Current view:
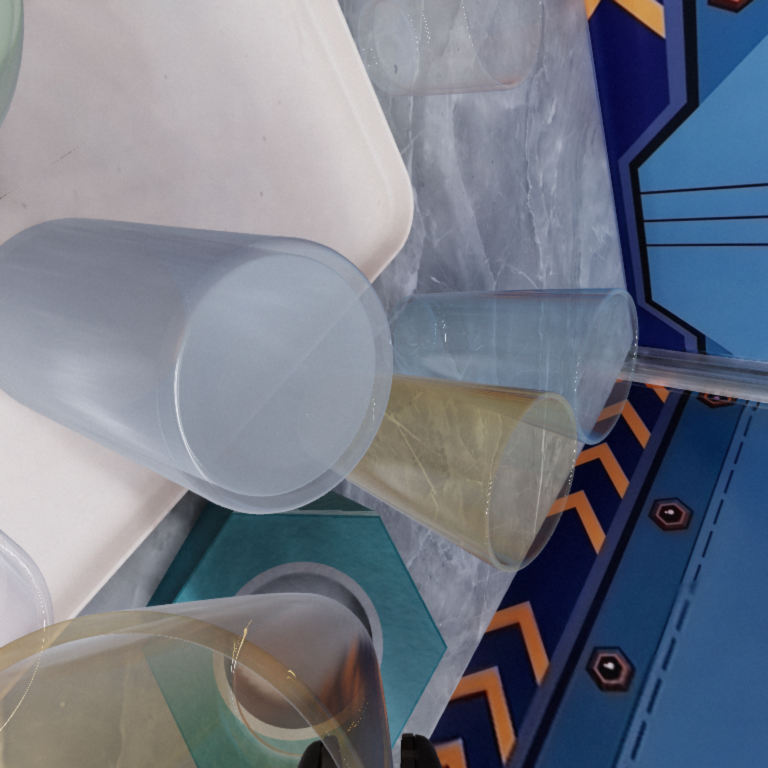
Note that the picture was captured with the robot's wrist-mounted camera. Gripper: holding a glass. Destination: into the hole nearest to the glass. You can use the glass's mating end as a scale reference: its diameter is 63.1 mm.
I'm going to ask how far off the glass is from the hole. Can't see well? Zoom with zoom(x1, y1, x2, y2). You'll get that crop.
zoom(130, 428, 470, 768)
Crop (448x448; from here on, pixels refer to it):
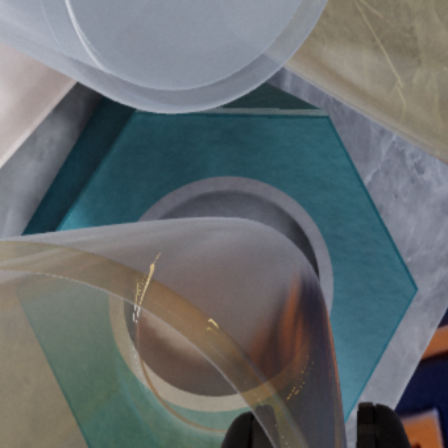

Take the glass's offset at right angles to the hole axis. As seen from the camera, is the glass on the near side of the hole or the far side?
near

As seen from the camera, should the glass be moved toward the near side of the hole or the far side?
far

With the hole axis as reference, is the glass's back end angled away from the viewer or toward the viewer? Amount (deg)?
toward, 7 deg

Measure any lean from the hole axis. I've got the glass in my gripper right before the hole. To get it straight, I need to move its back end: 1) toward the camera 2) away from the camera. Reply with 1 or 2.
2

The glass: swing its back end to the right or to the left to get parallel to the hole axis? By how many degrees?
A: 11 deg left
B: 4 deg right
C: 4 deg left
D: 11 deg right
D

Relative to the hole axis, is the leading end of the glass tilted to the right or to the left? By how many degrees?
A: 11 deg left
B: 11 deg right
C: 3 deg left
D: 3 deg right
B
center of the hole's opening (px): (223, 291)
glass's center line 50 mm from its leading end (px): (183, 384)
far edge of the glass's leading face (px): (215, 440)
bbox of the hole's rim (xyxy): [123, 190, 319, 396]
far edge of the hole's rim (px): (213, 396)
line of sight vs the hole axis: 19 deg
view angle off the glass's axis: 17 deg
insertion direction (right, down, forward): [-0.12, 0.14, 0.98]
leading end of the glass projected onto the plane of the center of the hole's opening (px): (231, 284)
